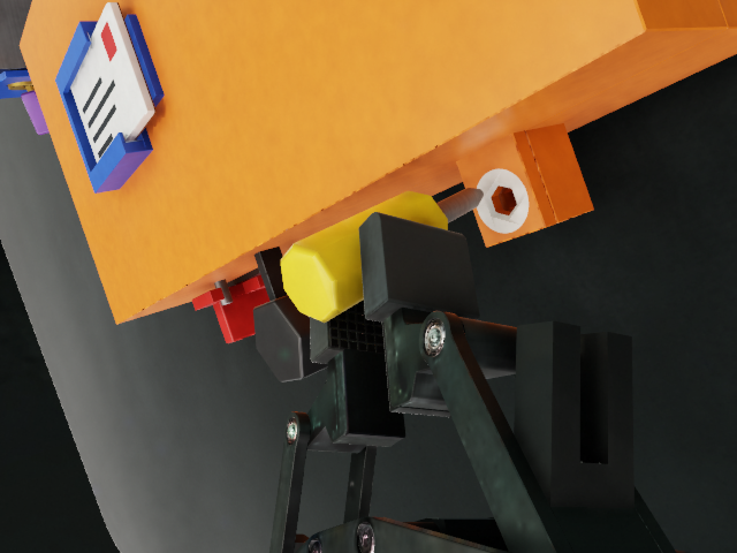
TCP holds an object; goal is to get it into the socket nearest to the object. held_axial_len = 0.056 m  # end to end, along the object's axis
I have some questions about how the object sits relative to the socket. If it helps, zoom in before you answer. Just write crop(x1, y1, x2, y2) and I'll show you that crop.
crop(380, 80, 570, 270)
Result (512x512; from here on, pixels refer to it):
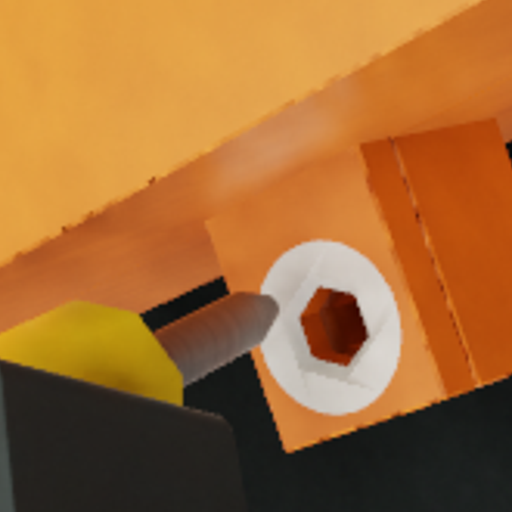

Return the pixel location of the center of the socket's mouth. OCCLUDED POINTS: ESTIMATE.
(326, 329)

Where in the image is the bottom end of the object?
(269, 306)

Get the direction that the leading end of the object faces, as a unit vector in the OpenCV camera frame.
[0.66, -0.37, 0.65]

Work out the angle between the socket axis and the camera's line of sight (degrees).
38

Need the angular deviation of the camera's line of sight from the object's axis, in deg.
37

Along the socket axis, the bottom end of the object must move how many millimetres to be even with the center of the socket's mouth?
2.0 mm

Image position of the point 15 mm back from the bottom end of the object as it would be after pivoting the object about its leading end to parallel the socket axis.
(151, 339)

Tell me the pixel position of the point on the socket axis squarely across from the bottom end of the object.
(311, 333)

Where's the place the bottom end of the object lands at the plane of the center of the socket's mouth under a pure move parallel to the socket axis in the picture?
(283, 302)

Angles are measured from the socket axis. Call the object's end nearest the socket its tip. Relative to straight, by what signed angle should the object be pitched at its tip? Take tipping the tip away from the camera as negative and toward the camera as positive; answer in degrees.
+4°

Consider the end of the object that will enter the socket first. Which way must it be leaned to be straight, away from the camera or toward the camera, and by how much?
Toward the camera, 4°

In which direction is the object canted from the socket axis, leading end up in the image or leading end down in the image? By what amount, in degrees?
8 deg up

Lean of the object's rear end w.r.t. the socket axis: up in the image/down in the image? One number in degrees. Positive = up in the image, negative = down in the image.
-8

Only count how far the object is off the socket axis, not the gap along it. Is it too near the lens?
No
